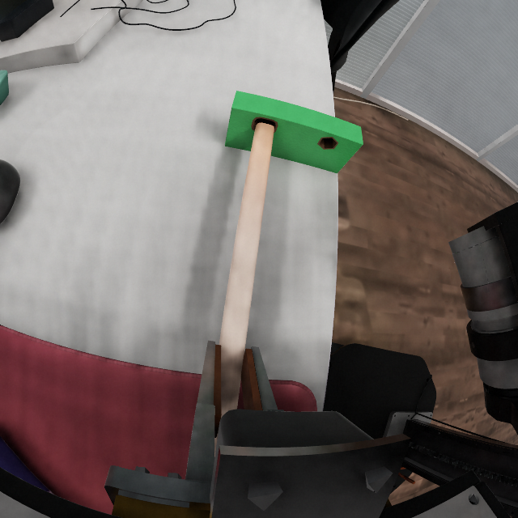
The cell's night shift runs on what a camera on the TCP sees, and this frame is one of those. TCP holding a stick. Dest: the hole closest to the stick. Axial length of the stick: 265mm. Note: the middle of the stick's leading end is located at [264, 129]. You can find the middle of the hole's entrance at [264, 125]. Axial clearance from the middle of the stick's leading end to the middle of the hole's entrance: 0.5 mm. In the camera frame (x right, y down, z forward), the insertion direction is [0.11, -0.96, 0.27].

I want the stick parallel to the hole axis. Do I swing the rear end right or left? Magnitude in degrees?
1° right
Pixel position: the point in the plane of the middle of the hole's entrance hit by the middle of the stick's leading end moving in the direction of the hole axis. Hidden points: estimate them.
[264, 128]
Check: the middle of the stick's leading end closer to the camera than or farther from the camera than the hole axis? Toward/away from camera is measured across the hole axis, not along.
Farther
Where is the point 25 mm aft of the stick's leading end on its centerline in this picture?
[260, 154]
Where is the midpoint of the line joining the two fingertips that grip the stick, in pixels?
[230, 357]
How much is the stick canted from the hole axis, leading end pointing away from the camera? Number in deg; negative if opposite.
1
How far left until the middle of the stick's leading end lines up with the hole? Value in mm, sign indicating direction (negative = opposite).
0.5
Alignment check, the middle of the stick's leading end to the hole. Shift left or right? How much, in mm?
0.5 mm left
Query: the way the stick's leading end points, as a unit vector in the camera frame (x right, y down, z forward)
[0.12, -0.95, 0.29]
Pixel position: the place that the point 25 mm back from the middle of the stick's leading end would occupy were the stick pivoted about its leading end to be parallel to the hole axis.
[260, 155]
